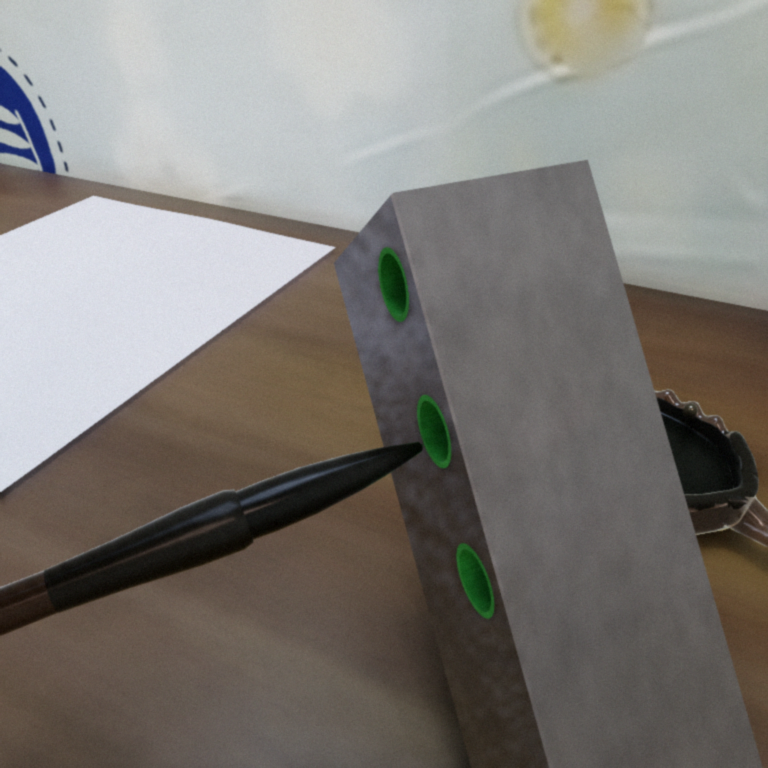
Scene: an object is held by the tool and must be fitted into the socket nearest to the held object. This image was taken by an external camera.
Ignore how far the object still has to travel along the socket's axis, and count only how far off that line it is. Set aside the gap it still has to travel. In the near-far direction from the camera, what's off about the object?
It's too far from the camera.
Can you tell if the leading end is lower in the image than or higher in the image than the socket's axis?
Lower
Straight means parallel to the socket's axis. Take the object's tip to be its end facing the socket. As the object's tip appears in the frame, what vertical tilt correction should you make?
Tip tilted down
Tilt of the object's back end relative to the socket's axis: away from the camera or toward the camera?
Away
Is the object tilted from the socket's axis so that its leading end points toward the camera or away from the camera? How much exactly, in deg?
Toward, 3°
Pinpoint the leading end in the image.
(422, 445)
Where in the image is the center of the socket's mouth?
(433, 431)
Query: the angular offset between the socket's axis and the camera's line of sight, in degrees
69°
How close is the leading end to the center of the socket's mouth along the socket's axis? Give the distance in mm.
1.4 mm
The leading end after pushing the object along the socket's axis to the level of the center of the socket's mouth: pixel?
(429, 443)
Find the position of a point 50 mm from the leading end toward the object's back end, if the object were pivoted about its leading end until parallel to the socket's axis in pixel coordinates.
(174, 519)
